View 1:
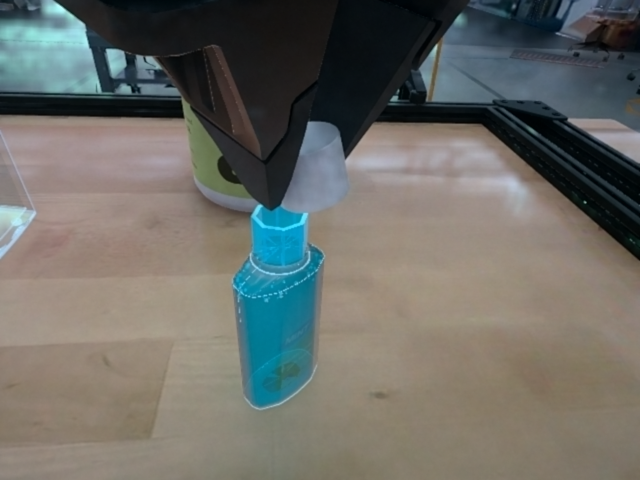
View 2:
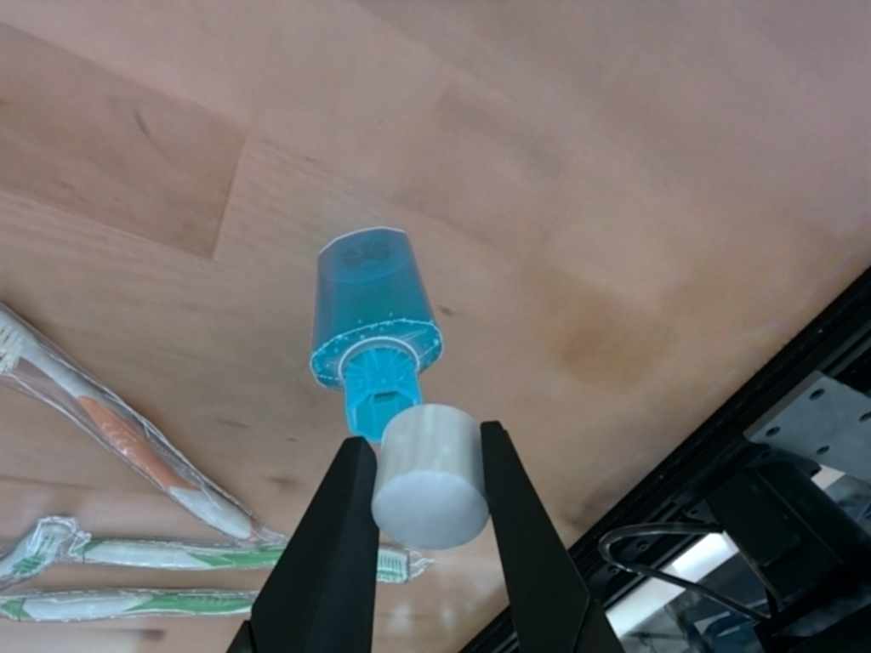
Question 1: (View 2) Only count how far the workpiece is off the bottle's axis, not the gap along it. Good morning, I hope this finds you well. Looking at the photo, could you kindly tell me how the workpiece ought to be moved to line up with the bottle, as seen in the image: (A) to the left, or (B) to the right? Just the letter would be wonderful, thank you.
A

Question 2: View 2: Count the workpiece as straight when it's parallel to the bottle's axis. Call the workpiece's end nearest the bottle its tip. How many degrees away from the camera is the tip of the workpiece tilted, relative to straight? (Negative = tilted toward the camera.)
7°

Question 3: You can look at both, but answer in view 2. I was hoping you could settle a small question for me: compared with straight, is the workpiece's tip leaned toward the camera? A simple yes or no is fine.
No

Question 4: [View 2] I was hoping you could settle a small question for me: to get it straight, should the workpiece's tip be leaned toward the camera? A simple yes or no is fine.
Yes

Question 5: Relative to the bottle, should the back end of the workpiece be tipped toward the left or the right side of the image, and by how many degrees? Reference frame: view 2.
Toward the right side, 12 degrees

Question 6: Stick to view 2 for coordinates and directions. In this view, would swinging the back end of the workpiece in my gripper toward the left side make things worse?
Yes

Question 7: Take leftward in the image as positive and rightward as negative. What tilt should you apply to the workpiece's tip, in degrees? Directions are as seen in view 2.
12°

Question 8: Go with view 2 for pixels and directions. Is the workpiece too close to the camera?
No.

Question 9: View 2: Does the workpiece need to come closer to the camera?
Yes.

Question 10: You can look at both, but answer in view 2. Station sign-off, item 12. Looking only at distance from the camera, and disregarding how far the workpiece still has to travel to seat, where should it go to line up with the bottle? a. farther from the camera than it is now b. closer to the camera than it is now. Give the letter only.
b
